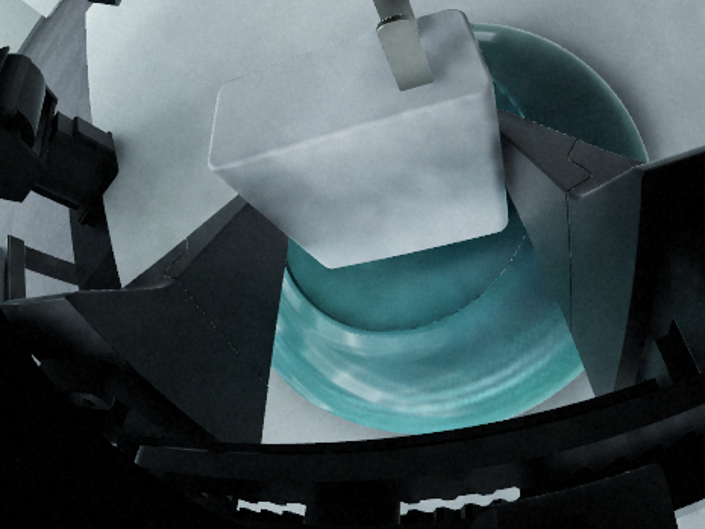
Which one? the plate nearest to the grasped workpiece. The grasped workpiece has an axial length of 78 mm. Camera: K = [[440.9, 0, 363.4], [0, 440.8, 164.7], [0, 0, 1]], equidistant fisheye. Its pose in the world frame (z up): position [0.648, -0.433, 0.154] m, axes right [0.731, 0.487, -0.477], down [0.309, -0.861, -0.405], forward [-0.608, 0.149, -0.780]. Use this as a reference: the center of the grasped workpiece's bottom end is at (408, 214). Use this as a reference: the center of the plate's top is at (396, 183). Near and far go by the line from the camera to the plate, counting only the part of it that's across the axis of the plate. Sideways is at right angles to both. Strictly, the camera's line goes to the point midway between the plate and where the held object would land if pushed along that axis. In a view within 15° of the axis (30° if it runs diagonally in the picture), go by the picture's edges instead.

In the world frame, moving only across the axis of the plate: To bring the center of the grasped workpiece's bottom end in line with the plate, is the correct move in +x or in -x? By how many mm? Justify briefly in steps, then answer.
Move down in the image ≈ -5.1 mm, along [-0.24, -0.97, 0.00]
Move away from the camera ≈ 17.3 mm, along [-0.97, 0.24, 0.00]
x: -5.1 × -0.24 + 17.3 × -0.97 = -15.6 mm
So: -x, 15.6 mm
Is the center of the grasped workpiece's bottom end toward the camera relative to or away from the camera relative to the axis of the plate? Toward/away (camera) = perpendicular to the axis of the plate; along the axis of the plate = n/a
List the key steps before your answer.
Leading end at (408, 214), plate at (396, 183)
Gap along the axis ≈ 9.2 mm
Pushed straight on, it lands at (419, 223)
Its miss has a component of 43.6 px toward the camera
Scale that way ≈ 2.52 px/mm
Offset = 43.6 / 2.52 = 17.3 mm
So: Toward
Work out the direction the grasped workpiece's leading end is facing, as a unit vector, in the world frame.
[-0.10, -0.16, -0.98]
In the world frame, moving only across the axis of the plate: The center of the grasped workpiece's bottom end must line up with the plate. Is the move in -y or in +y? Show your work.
Move down in the image ≈ -5.1 mm, along [-0.24, -0.97, 0.00]
Move away from the camera ≈ 17.3 mm, along [-0.97, 0.24, 0.00]
y: -5.1 × -0.97 + 17.3 × 0.24 = 9.1 mm
So: +y
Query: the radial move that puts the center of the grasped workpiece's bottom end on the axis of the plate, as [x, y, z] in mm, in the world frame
[-15.6, 9.0, 0.0]
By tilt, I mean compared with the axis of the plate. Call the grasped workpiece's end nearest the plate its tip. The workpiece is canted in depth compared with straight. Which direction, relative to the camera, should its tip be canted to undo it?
Toward the camera
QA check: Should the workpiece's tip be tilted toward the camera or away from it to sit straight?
The tip should be tilted 3° toward the camera.
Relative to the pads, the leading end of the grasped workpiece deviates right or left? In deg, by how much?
0 degrees
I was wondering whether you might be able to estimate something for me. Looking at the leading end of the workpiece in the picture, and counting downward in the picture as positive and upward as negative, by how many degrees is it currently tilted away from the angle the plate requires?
+10°
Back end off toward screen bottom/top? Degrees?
Toward screen top, 10°
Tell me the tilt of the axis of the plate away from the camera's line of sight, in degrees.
34 degrees
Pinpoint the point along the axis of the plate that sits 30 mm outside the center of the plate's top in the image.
(353, 146)
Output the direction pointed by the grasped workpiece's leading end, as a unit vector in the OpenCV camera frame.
[0.32, 0.51, 0.80]
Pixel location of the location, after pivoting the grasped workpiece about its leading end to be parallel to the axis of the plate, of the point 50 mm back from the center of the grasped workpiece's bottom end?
(318, 142)
